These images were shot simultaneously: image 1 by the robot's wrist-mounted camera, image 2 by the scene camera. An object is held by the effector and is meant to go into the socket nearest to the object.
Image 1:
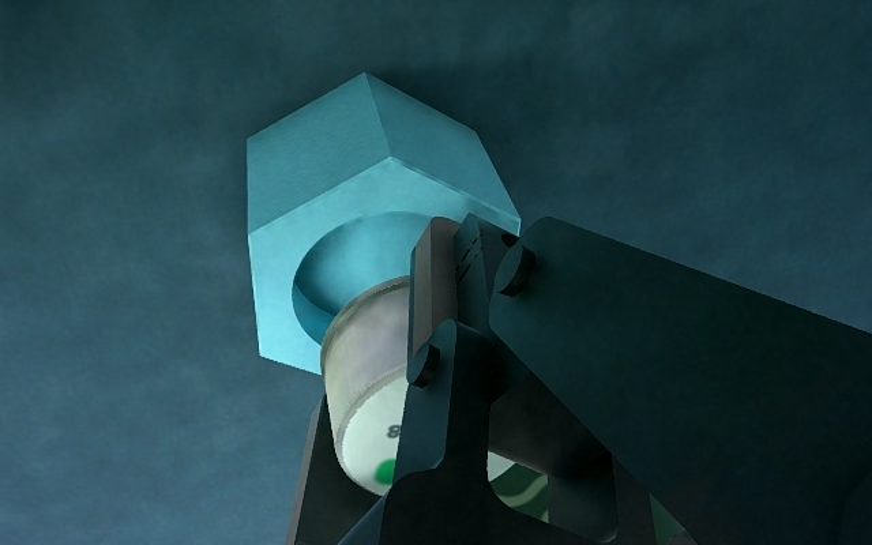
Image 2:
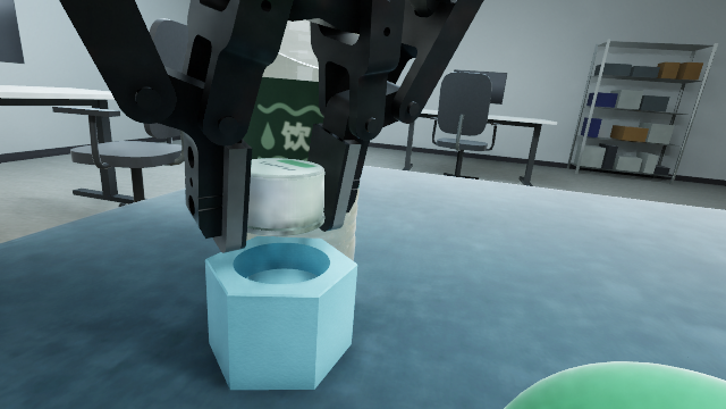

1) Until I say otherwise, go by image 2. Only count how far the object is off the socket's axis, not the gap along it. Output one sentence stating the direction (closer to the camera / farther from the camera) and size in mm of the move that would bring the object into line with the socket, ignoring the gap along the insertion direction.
Move it 2.5 mm closer to the camera.
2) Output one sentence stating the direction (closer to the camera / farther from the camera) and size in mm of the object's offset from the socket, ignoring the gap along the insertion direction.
The object is 2.5 mm farther from the camera.
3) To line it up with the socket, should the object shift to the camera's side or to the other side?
the camera's side
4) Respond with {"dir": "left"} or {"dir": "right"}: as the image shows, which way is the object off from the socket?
{"dir": "left"}
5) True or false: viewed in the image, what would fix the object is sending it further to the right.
True
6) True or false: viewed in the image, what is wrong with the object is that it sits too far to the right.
False
